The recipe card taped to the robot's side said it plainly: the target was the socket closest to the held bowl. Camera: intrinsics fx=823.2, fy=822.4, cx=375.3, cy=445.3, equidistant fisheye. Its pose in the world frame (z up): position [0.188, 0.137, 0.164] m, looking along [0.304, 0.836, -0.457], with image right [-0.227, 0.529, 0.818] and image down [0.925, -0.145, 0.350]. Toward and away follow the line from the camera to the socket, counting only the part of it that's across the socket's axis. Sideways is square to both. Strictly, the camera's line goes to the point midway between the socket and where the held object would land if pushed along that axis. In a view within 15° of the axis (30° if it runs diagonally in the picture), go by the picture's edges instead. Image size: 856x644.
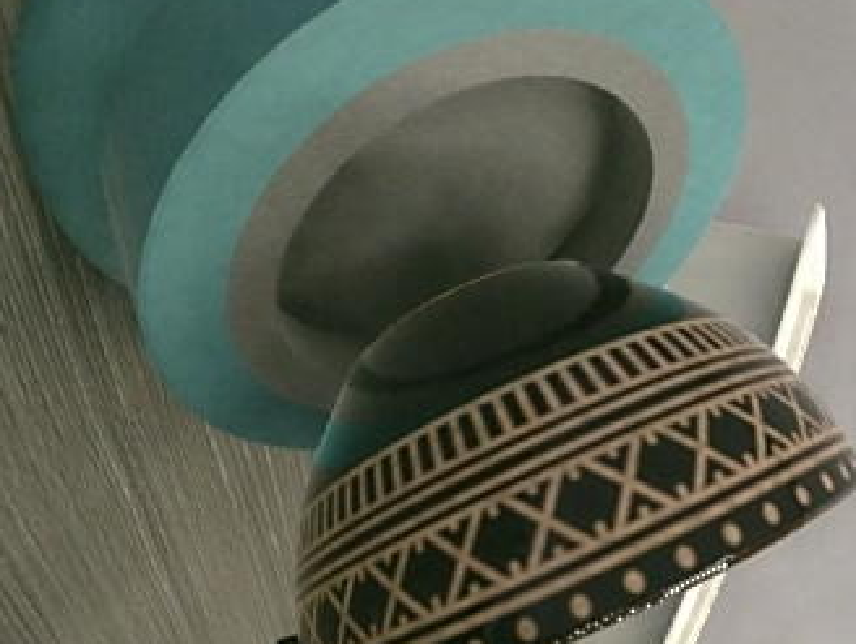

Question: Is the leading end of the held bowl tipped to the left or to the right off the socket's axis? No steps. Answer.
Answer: Right
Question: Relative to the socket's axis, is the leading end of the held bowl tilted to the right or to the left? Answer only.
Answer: Right
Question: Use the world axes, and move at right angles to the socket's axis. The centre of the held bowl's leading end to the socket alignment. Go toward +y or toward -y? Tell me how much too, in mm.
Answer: 5.6 mm -y
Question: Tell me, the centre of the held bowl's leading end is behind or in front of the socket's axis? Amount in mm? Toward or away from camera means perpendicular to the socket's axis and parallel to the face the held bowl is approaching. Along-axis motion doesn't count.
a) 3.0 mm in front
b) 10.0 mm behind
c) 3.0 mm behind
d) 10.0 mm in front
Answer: b
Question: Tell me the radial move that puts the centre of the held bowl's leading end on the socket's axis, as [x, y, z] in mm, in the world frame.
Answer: [-11.4, -5.6, 5.2]
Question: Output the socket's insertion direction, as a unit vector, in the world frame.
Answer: [-0.51, 0.31, -0.80]
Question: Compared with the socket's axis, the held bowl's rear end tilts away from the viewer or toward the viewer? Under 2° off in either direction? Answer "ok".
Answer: Away
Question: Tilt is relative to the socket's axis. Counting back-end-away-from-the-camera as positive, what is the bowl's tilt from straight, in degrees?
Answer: 14 degrees
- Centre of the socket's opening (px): [477, 252]
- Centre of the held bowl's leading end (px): [471, 329]
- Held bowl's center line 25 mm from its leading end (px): [523, 439]
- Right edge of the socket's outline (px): [652, 148]
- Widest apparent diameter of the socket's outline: 417 px
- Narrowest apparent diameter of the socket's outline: 256 px
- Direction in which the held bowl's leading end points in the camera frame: [-0.38, -0.90, 0.23]
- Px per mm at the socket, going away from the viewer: 3.0
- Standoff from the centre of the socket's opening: 8.2 mm
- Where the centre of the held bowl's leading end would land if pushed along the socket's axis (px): [453, 301]
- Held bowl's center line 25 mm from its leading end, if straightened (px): [528, 426]
